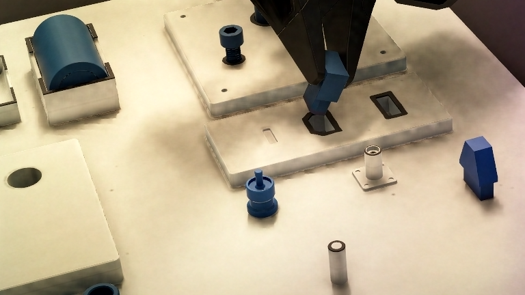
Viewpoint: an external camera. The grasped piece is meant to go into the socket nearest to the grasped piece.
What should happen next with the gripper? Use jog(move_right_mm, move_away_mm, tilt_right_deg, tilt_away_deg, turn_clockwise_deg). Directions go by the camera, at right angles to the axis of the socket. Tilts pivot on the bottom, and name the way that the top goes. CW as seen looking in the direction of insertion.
jog(3.0, -2.2, -25, 1, 0)
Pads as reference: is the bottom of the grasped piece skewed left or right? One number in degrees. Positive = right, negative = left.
-0.5
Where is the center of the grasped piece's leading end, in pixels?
(313, 104)
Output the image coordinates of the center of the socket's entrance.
(320, 122)
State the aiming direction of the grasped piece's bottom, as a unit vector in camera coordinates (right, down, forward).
[-0.34, 0.77, 0.54]
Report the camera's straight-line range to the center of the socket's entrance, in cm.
66.8 cm
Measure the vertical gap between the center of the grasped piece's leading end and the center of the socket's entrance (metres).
0.0096 m
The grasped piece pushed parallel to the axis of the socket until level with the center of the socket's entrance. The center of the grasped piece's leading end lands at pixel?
(314, 120)
